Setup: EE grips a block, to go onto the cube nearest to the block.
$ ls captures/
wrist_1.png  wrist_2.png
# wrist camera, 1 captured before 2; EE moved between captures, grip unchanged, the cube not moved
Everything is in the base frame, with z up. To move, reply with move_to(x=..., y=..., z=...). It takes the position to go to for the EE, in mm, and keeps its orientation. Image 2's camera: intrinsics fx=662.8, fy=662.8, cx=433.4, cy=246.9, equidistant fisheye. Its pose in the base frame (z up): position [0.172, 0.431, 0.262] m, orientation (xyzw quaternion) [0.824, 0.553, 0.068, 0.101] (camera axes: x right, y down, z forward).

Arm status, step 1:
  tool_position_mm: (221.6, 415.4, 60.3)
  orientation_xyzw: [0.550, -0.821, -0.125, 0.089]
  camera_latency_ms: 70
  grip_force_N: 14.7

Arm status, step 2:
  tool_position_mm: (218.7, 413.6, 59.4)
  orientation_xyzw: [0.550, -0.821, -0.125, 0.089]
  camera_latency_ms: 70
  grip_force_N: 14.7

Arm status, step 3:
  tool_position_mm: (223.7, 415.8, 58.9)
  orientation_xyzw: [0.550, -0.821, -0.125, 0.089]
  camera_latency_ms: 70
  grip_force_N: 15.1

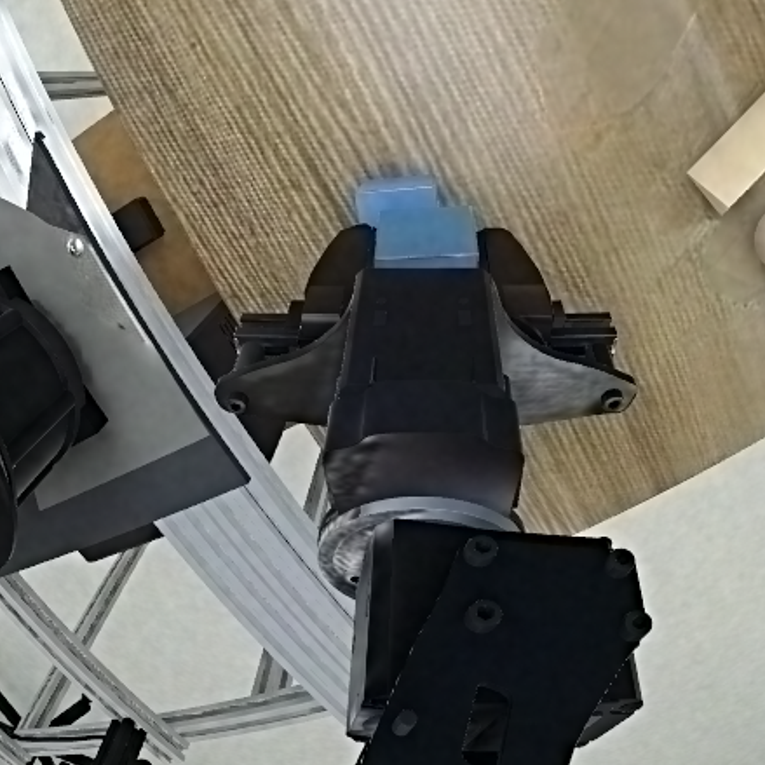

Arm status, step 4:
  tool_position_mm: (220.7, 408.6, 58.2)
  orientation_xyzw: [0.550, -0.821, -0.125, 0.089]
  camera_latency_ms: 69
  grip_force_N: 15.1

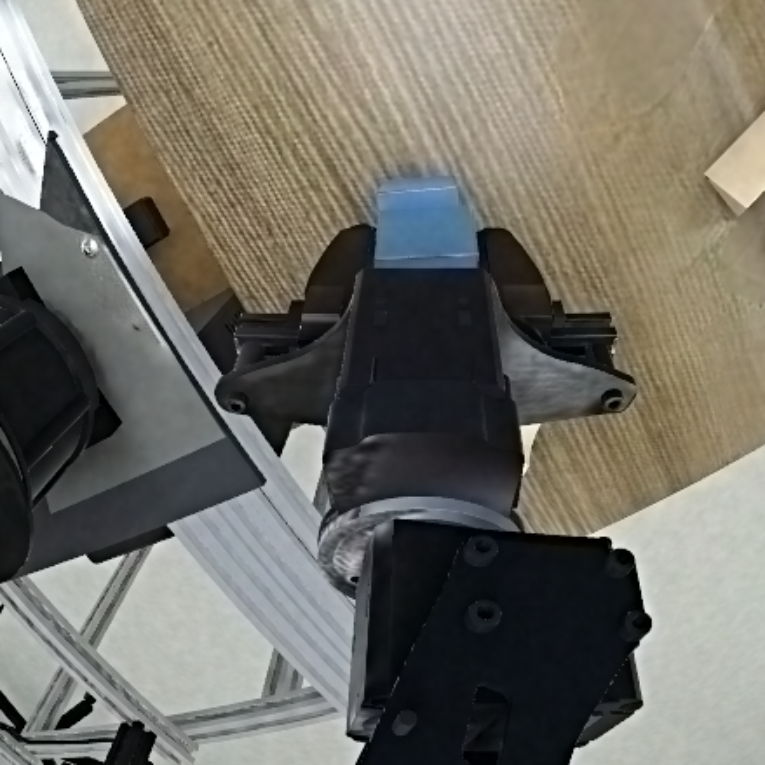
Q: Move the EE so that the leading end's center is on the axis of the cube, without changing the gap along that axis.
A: move_to(x=219.2, y=406.2, z=58.2)
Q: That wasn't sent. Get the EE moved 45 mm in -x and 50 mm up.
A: move_to(x=175.7, y=408.6, z=108.2)
